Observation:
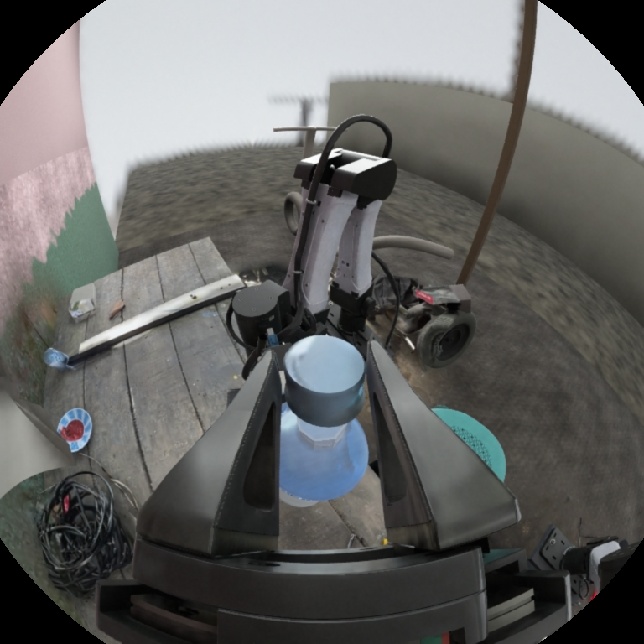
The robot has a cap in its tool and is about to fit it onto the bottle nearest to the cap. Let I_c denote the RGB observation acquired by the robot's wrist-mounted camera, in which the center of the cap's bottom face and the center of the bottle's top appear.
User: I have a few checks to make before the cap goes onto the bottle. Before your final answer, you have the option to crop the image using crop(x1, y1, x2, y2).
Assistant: crop(260, 350, 410, 500)
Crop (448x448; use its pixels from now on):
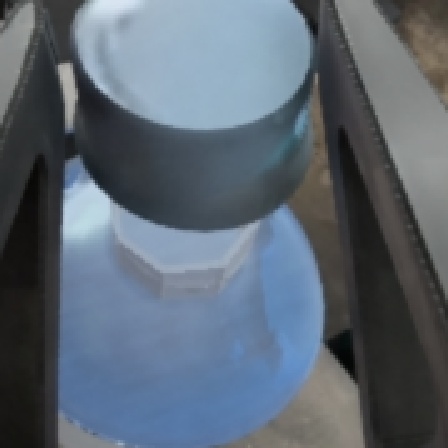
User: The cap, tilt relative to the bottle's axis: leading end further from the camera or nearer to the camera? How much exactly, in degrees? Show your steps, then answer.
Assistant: If it were straight, the cap would be seen about 30° from end-on
It's seen about 35° from end-on
Its rear end leans 35 - 30 = 5° further from the camera, so its leading end points nearer to the camera
Final answer: Nearer, 5 degrees
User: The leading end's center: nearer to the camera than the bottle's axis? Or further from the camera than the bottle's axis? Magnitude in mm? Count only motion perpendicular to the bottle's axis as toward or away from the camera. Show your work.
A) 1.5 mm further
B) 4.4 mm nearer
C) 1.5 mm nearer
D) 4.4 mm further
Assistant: Leading end at (193, 129), bottle at (185, 203)
Gap along the axis ≈ 35.5 mm
Pushed straight on, it lands at (181, 224)
Its miss has a component of 22.0 px nearer to the camera
Scale that way ≈ 4.97 px/mm
Offset = 22.0 / 4.97 = 4.4 mm
Final answer: B
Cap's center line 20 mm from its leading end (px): (203, 37)
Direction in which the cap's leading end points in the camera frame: [-0.05, 0.77, 0.64]
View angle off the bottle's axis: 24 degrees
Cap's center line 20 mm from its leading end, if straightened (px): (203, 49)
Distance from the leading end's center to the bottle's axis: 4.4 mm
